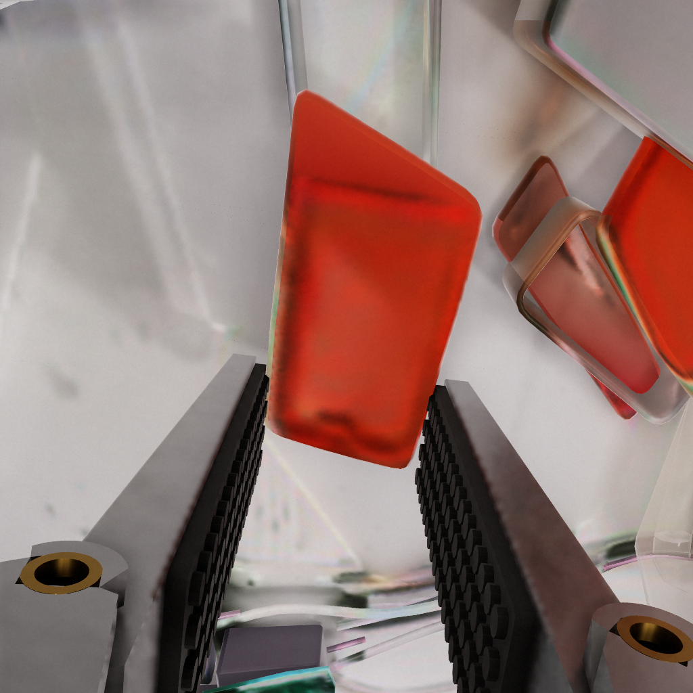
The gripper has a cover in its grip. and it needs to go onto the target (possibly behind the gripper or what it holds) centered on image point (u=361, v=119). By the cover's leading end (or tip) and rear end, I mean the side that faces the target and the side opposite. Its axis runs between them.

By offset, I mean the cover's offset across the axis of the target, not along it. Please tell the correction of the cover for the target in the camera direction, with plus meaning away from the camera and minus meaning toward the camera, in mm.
-27.8 mm

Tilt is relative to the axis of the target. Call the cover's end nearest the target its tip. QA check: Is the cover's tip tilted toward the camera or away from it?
The tip is tilted 7° toward the camera.

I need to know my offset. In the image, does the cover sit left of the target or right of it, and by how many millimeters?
Right of it, 2.1 mm
